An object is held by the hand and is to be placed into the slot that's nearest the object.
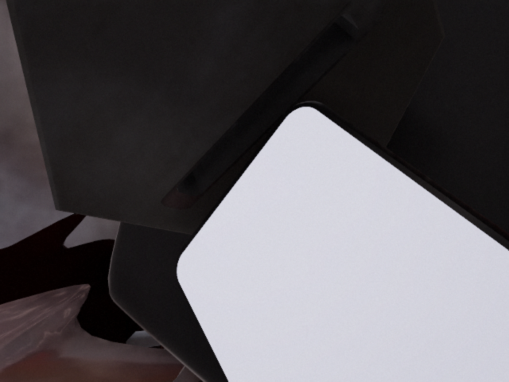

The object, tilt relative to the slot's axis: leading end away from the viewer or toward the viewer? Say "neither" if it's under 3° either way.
neither
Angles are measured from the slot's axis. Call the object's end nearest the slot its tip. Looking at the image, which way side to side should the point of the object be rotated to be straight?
Right
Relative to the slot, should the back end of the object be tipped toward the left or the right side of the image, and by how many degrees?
Toward the left side, 11 degrees
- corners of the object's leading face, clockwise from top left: [290, 100], [303, 111], [189, 257], [172, 256]
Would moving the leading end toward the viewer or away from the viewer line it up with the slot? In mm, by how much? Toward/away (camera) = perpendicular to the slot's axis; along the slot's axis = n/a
toward, 9.8 mm
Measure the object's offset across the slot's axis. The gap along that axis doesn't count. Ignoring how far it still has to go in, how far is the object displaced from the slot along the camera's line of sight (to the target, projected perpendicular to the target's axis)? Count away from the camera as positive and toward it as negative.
+9.8 mm
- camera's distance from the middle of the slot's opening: 10.5 cm
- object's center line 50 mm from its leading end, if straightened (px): [304, 338]
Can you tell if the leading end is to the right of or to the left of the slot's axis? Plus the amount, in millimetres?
left, 17.6 mm
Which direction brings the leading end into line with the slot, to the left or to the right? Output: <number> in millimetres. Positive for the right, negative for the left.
17.6
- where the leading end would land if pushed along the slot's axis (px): [222, 162]
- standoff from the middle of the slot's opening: 12.1 mm
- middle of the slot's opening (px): [258, 120]
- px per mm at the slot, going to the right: 3.1
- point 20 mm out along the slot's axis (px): [285, 163]
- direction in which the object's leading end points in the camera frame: [-0.53, -0.62, 0.58]
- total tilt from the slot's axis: 11°
